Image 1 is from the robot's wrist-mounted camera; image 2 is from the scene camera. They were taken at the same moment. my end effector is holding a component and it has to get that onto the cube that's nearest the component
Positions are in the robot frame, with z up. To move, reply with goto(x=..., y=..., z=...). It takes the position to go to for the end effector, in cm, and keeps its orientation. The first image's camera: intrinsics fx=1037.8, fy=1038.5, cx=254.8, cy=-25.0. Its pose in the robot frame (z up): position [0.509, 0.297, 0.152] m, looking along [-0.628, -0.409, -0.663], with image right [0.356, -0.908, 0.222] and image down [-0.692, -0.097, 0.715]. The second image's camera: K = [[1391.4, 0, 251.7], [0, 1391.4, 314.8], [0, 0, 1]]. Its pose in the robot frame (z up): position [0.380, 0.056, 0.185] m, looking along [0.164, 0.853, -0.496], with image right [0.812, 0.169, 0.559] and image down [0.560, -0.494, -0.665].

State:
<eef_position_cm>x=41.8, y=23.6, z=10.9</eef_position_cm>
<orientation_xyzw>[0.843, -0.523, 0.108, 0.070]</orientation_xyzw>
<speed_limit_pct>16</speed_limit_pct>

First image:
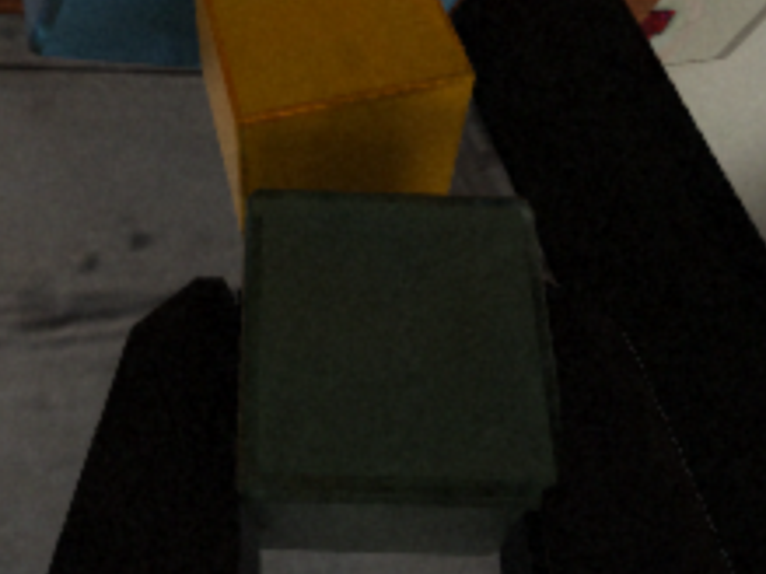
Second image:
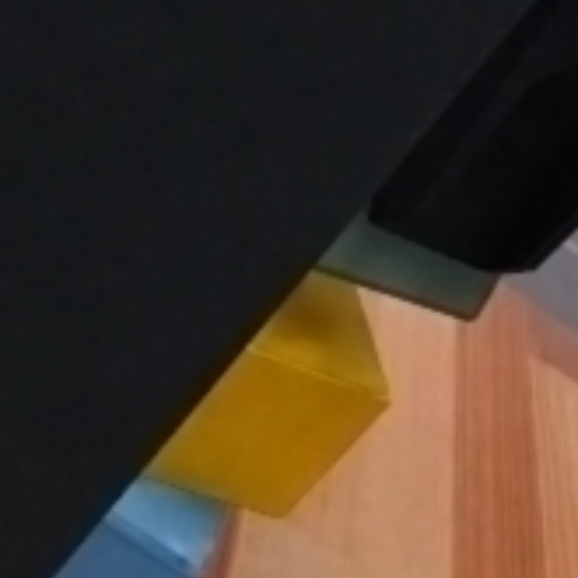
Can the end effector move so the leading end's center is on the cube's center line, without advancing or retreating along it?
goto(x=41.7, y=23.4, z=10.9)

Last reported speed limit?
16%
